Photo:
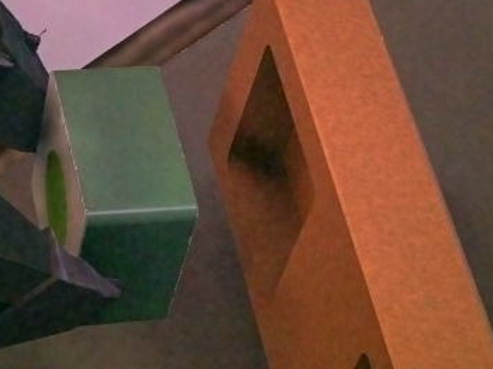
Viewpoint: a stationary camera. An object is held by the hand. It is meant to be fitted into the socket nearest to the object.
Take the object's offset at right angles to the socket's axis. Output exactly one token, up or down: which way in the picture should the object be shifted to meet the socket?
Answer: up
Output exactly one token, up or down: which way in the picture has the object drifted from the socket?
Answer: down
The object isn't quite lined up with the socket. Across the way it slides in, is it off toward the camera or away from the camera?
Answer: away
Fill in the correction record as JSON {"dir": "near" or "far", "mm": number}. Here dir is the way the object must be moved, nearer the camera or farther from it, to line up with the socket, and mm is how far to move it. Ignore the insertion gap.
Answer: {"dir": "near", "mm": 3}
